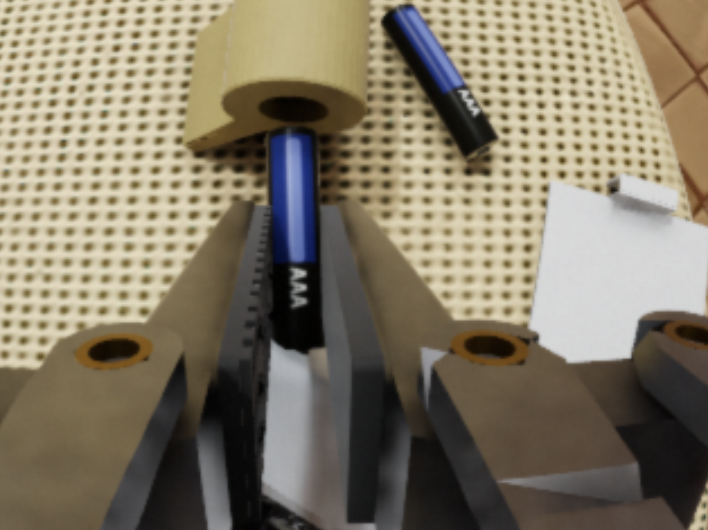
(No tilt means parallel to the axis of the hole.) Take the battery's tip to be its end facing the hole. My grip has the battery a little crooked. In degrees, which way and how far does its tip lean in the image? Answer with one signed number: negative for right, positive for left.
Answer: 6°
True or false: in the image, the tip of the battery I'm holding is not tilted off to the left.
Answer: False
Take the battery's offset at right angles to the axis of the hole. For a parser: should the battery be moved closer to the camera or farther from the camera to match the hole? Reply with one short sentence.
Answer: It should be moved closer to the camera.
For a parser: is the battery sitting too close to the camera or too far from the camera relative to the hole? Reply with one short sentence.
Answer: It is too far from the camera.
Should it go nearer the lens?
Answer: Yes
